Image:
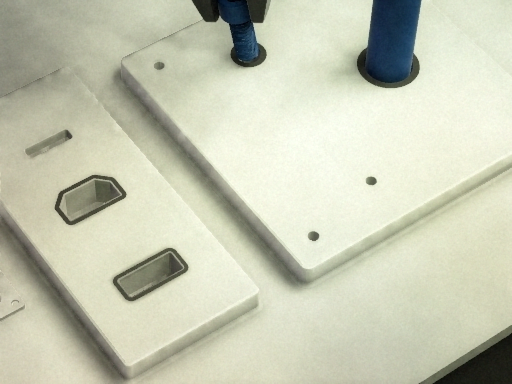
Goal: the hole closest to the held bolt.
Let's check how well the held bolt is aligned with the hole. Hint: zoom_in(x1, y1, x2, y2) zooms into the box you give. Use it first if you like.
zoom_in(190, 0, 310, 120)
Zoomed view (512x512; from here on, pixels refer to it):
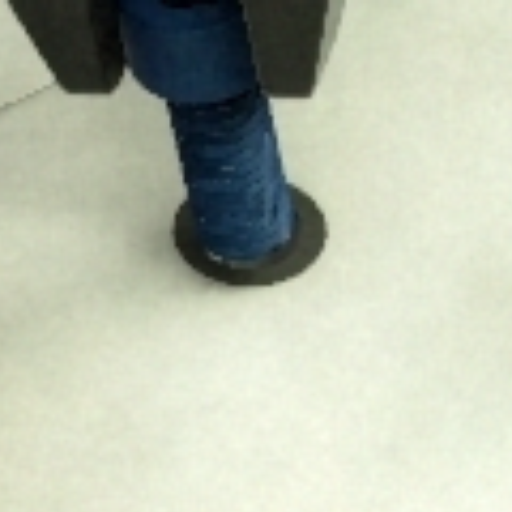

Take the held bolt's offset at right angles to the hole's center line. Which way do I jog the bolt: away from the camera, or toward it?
away

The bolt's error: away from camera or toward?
Toward the camera.

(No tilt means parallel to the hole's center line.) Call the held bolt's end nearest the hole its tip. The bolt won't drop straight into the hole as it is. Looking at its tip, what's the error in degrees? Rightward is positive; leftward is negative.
+10°

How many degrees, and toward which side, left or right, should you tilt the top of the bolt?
10 degrees, right
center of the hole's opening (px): x=249, y=230
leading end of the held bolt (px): x=246, y=230
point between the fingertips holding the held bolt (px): x=207, y=64
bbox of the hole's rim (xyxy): [196, 191, 303, 269]
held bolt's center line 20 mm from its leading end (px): x=207, y=53
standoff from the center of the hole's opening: 1.8 mm
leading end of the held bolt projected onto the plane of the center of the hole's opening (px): x=245, y=245
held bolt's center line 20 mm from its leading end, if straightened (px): x=251, y=56
